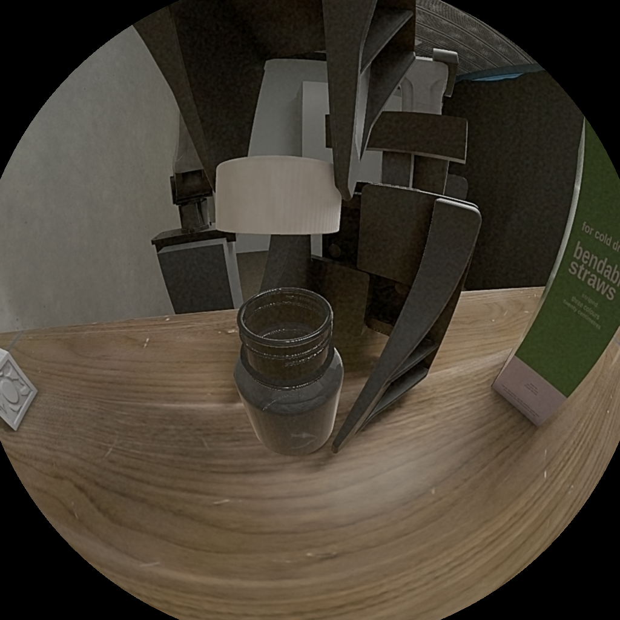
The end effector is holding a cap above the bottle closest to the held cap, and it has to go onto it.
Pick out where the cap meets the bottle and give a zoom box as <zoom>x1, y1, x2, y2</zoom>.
<zoom>150, 120, 400, 370</zoom>
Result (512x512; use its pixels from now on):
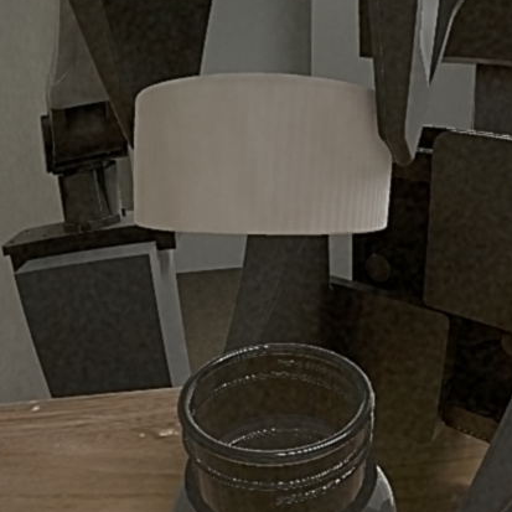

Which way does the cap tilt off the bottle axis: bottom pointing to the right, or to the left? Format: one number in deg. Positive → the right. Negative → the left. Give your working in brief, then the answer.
Bottom at (260, 217)
10 mm back along its center line: (263, 151)
If it were straight, that would be at (258, 151)
The difference has a component of 5.1 px to the right
At about 6.95 px/mm, that's 5.1 / 6.95 = 0.7 mm
Its rear end leans asin(0.7 / 10) = 4° that way, so its bottom points to the left
Final answer: -4

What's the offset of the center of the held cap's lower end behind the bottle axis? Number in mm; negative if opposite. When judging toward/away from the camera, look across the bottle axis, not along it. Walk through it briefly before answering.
Bottom at (260, 217), bottle at (274, 389)
Gap along the axis ≈ 27.7 mm
Pushed straight on, it lands at (268, 373)
Its miss has a component of 16.7 px away from the viewer
Scale that way ≈ 3.25 px/mm
Offset = 16.7 / 3.25 = 5.1 mm
Final answer: 5.1

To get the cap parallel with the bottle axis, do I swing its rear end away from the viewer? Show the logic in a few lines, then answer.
Bottom at (260, 217)
10 mm back along its center line: (263, 151)
If it were straight, that would be at (258, 151)
The difference has a component of 1.0 px away from the viewer
At about 0.71 px/mm, that's 1.0 / 0.71 = 1.4 mm
Its rear end leans asin(1.4 / 10) = 8° that way, so its bottom points toward the viewer
Final answer: No
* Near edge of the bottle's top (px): (280, 458)
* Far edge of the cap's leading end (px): (259, 207)
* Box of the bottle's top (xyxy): [175, 341, 374, 457]
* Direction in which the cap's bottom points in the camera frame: [-0.07, 0.89, 0.44]
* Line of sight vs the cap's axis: 84°
